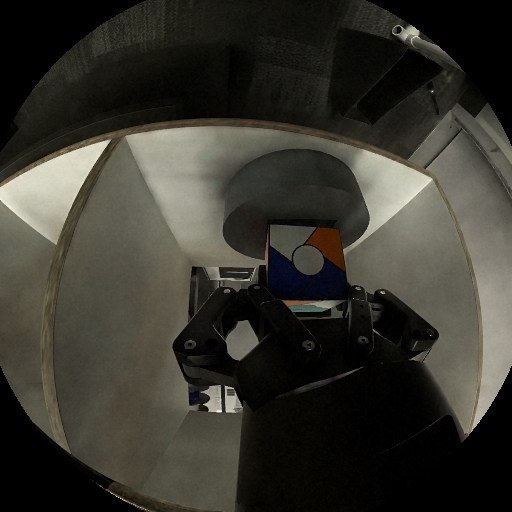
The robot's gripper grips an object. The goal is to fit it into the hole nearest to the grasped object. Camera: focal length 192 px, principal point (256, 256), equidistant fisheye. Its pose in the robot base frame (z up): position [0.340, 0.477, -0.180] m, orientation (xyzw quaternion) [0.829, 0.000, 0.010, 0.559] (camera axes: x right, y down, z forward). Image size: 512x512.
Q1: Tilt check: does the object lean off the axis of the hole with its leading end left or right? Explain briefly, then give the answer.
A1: Leading end at (298, 243)
50 mm back along its center line: (300, 298)
If it were straight, that would be at (303, 298)
The difference has a component of 3.0 px left
At about 1.23 px/mm, that's 3.0 / 1.23 = 2.4 mm
Its back end leans asin(2.4 / 50) = 3° that way, so its leading end points right
Answer: Right
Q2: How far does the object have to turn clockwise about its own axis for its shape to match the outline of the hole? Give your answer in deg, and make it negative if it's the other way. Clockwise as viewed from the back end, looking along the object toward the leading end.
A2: -2
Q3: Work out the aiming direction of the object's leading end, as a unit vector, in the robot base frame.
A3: [0.06, -0.04, -1.00]
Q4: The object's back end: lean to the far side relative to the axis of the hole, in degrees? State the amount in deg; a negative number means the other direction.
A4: -3
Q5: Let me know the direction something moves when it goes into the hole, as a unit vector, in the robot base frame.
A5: [0.00, 0.00, -1.00]
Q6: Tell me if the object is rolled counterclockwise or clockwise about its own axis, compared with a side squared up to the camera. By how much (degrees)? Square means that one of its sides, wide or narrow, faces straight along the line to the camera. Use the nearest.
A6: Clockwise, 13°
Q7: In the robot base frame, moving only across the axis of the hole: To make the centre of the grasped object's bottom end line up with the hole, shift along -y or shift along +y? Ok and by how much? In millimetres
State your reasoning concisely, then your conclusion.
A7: Move right ≈ 0.1 mm, along [0.97, 0.26, 0.00]
Move to the far side ≈ 3.4 mm, along [0.26, -0.97, 0.00]
y: 0.1 × 0.26 + 3.4 × -0.97 = -3.3 mm
Answer: -y, 3.3 mm
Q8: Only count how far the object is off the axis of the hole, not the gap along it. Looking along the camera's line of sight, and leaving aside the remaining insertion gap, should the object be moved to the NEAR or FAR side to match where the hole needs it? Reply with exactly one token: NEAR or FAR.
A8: FAR
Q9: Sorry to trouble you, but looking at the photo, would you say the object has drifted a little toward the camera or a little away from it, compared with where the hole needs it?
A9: toward
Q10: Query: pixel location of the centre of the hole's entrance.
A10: (297, 236)
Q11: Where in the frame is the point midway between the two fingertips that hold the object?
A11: (297, 274)
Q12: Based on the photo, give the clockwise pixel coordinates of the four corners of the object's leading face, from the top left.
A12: (268, 223), (339, 228), (319, 257), (264, 254)
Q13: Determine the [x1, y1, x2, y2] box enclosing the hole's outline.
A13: [265, 219, 337, 249]
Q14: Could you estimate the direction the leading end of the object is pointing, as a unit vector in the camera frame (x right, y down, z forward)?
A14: [0.04, -0.91, 0.41]
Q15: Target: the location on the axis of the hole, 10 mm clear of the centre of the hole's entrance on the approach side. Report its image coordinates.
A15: (298, 246)
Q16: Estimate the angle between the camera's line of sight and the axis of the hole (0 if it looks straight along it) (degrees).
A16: 63°
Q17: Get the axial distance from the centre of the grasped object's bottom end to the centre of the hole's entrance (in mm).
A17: 8.4 mm
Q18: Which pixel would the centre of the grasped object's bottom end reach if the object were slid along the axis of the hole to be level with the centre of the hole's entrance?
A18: (297, 234)
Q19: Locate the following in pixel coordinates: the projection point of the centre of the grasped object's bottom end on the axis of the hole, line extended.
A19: (298, 244)
